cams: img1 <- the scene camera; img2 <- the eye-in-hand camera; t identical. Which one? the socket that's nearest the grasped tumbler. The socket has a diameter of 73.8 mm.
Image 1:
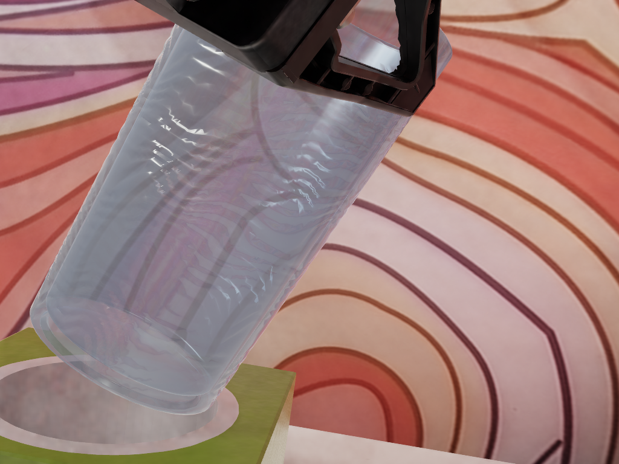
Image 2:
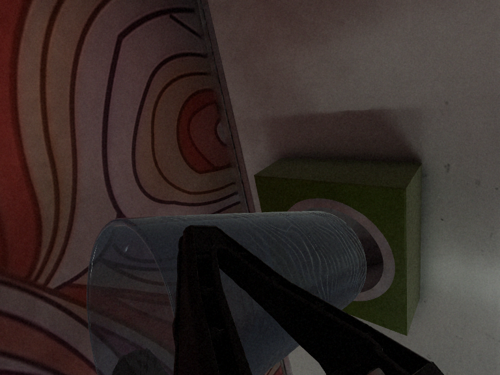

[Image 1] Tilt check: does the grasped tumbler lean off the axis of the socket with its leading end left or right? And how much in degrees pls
Left, 23°
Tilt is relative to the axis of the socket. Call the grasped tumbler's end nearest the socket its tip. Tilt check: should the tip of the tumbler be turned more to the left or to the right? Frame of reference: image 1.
right
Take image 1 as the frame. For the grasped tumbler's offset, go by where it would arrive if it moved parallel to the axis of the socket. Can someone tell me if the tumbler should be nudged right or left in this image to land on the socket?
It should be nudged left.
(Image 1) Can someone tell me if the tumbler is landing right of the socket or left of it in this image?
It's landing right of it.
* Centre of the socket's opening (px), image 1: [107, 396]
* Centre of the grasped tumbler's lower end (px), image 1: [123, 356]
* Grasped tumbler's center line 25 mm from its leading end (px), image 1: [161, 293]
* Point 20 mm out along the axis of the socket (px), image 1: [114, 338]
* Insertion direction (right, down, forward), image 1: [-0.14, 0.98, 0.12]
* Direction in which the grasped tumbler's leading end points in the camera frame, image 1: [-0.52, 0.85, 0.07]
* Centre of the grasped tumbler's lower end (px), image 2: [320, 258]
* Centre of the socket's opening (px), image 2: [331, 251]
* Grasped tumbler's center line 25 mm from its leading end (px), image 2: [300, 265]
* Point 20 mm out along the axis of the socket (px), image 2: [318, 267]
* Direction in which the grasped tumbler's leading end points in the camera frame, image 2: [0.69, -0.02, 0.72]
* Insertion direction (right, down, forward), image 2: [0.61, -0.41, 0.67]
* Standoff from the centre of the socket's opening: 14.0 mm
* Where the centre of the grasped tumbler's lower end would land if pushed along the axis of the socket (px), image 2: [328, 247]
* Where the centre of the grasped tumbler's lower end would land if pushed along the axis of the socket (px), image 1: [118, 396]
